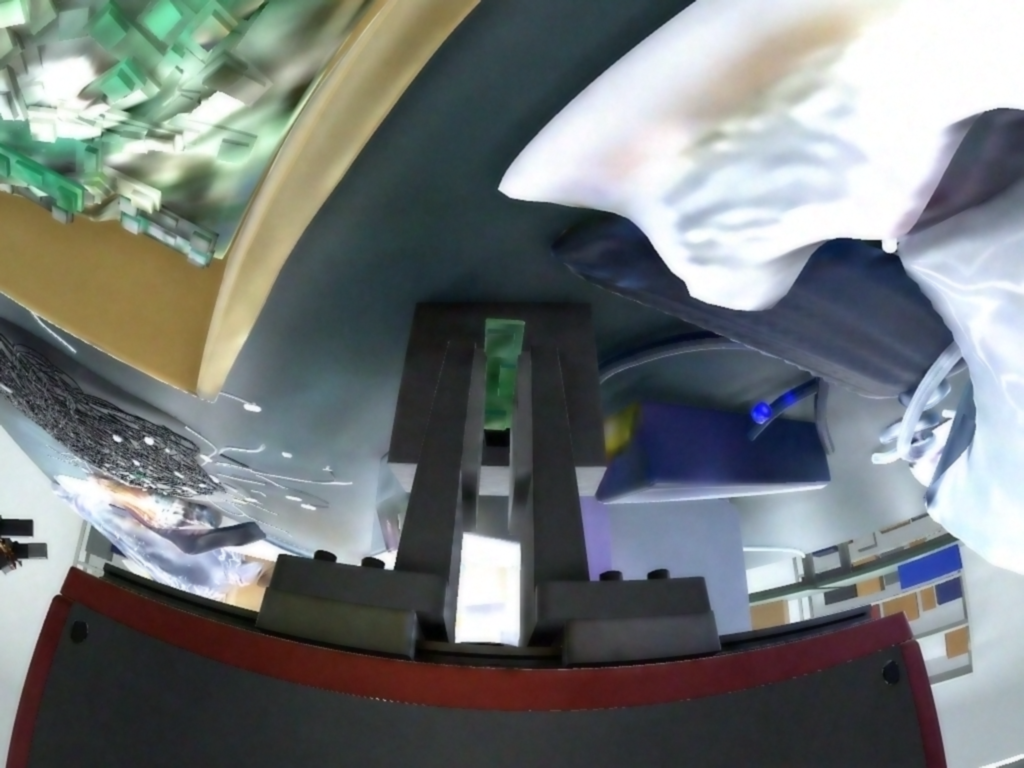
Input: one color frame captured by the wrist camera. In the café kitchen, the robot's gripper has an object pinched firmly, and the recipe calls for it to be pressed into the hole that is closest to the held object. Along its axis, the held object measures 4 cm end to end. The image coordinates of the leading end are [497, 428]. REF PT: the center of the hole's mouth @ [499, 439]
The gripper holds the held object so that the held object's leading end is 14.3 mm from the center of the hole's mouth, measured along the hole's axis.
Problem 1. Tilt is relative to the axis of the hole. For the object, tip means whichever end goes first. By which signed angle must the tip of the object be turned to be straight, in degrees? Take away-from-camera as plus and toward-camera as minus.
+8°
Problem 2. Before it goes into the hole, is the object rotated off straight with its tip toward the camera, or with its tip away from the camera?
It's rotated with its tip toward the camera.
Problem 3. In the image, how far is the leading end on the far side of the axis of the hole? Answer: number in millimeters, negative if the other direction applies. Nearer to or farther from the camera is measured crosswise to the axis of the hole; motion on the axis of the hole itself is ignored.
-3.3
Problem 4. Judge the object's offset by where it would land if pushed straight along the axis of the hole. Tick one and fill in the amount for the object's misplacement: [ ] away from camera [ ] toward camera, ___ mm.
Toward camera, 3.3 mm
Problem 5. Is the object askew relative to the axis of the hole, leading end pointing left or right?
Left
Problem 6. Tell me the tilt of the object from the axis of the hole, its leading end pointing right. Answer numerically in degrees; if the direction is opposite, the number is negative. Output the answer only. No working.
-6
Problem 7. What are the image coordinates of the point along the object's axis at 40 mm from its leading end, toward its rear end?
[505, 323]
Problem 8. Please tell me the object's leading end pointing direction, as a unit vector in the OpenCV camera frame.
[-0.07, 0.66, 0.75]
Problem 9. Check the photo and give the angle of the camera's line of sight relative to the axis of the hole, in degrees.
26 degrees
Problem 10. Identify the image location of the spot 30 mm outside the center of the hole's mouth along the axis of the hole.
[495, 389]
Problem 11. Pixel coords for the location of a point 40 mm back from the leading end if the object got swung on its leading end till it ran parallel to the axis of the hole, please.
[488, 343]
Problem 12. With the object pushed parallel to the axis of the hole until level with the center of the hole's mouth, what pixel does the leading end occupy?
[499, 448]
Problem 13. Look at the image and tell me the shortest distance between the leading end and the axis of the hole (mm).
3.4 mm
